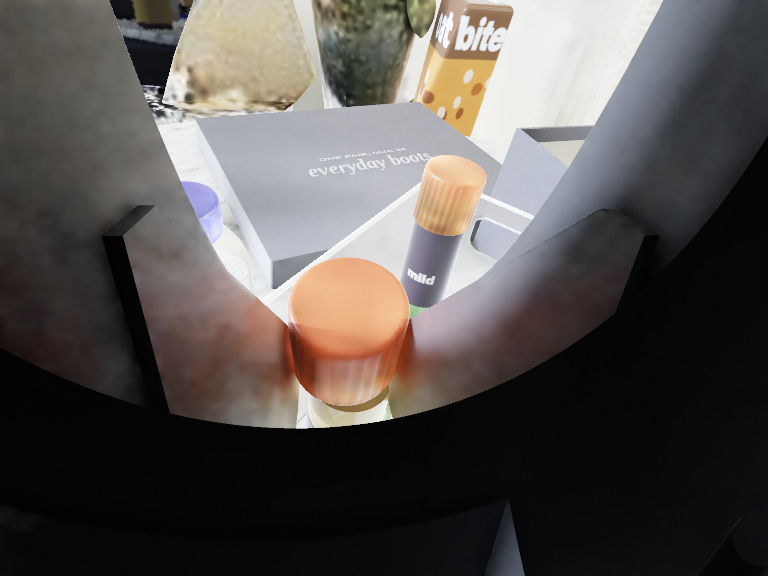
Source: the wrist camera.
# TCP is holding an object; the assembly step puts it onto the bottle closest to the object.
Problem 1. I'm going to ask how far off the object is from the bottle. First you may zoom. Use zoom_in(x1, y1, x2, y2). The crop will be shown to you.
zoom_in(210, 240, 490, 520)
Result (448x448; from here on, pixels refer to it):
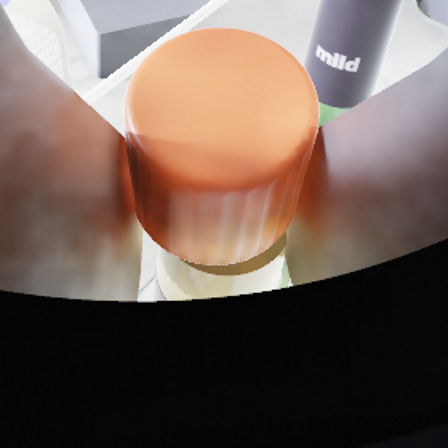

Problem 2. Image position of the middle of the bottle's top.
(226, 216)

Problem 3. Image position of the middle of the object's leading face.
(216, 185)

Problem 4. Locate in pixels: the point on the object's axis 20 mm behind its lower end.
(223, 106)

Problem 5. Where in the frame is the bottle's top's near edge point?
(219, 275)

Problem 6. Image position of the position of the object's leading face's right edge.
(299, 195)

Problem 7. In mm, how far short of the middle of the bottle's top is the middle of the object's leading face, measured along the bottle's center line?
10.8 mm

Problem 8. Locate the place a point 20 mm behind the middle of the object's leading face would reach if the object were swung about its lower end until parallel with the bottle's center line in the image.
(228, 85)

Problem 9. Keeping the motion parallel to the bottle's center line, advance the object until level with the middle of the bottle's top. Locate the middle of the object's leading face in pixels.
(211, 229)

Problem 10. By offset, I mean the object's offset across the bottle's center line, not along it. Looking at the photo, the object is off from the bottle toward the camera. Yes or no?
Yes

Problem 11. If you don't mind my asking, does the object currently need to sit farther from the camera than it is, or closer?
farther

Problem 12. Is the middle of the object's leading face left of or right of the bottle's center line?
left

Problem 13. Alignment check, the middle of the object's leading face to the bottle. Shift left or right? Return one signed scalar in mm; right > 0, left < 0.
2.1

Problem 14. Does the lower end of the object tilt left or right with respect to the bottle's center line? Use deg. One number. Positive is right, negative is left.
0

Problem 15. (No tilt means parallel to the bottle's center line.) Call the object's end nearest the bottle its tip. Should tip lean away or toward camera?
toward

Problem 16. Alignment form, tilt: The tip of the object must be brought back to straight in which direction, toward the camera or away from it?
The tip must be brought back 10° toward the camera.
